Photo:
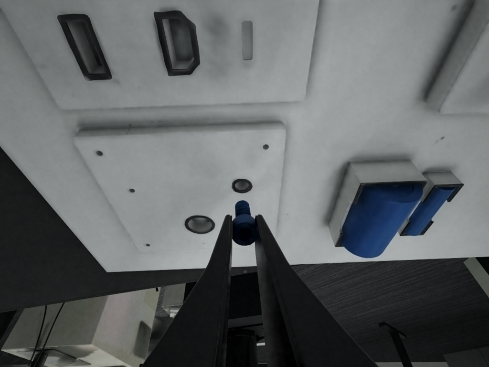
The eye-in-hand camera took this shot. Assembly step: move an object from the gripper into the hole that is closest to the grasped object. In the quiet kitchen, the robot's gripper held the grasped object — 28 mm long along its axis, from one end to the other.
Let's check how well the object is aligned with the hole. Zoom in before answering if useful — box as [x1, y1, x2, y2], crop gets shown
[200, 160, 310, 270]
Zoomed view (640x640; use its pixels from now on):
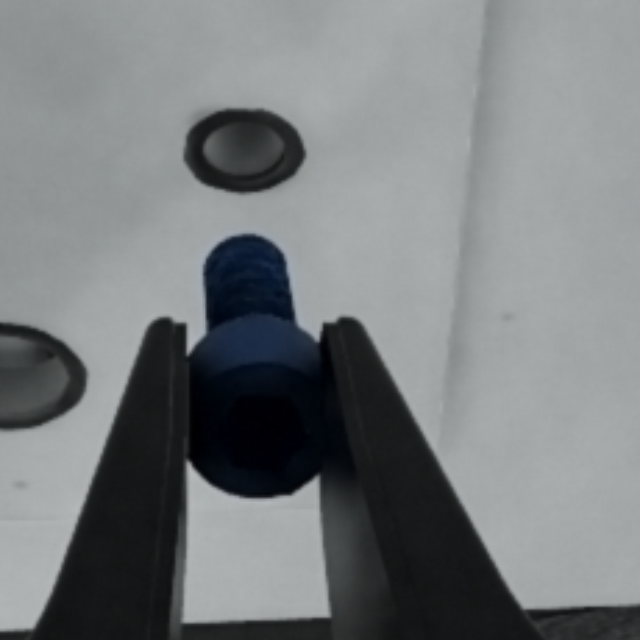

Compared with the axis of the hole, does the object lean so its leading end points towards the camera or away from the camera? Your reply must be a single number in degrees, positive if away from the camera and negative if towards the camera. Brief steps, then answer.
If it were straight, the object would be seen about 49° from end-on
It's seen about 26° from end-on
Its tail end leans 49 - 26 = 23° towards the camera, so its leading end points away from the camera
Answer: 23

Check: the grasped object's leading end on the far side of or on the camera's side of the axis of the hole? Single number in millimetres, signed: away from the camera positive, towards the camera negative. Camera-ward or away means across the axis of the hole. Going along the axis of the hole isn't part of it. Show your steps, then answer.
Leading end at [245, 269], hole at [243, 152]
Gap along the axis ≈ 18.2 mm
Pushed straight in, it lands at [241, 140]
Its miss has a component of 12.0 px towards the camera
Scale that way ≈ 6.74 px/mm
Offset = 12.0 / 6.74 = 1.8 mm
Answer: -1.8

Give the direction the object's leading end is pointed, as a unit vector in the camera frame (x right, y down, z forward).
[-0.03, -0.35, 0.94]

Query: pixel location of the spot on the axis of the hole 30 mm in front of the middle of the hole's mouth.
[251, 379]

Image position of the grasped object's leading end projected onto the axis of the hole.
[248, 281]

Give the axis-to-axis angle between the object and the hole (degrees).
23°
